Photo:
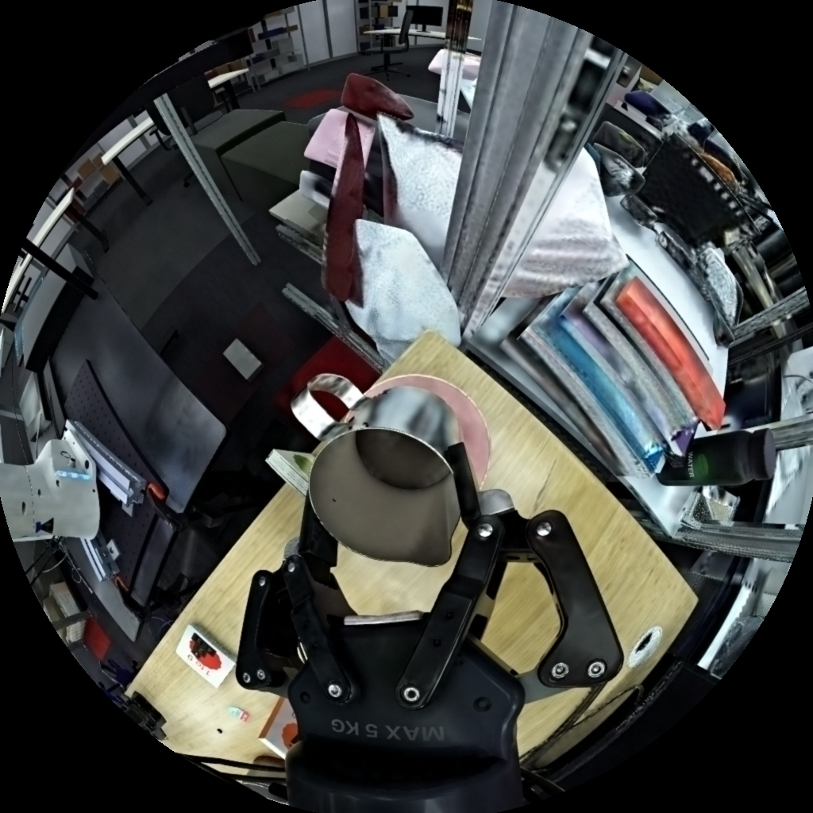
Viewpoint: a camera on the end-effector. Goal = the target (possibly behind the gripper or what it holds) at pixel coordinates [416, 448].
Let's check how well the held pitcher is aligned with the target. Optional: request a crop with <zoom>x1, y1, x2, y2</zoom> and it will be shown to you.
<zoom>260, 320, 540, 600</zoom>
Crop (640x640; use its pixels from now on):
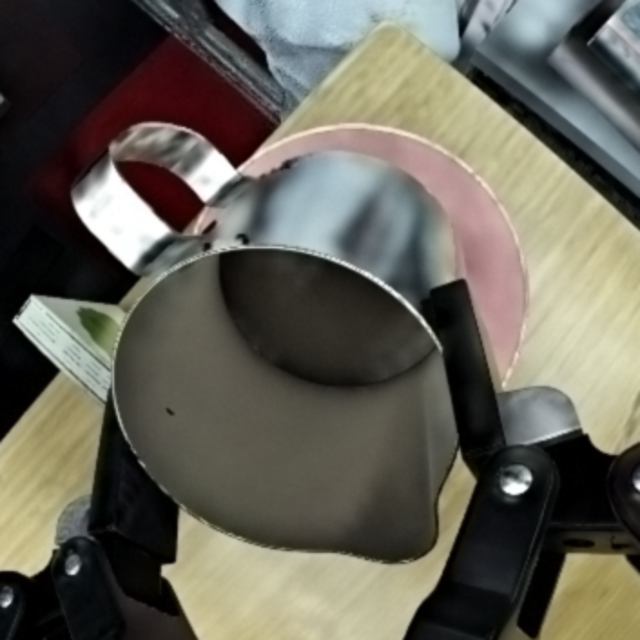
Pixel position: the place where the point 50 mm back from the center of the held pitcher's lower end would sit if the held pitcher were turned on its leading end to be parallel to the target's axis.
[343, 259]
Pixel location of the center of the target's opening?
[357, 294]
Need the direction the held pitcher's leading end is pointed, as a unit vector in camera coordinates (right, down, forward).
[0.14, -0.21, 0.97]
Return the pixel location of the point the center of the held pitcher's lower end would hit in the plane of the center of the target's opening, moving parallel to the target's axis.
[335, 283]
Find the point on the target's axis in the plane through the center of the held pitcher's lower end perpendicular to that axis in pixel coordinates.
[362, 289]
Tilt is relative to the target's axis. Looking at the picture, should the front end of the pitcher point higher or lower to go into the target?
lower
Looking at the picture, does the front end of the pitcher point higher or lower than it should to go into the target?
higher
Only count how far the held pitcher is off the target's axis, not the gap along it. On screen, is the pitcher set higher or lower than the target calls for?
higher
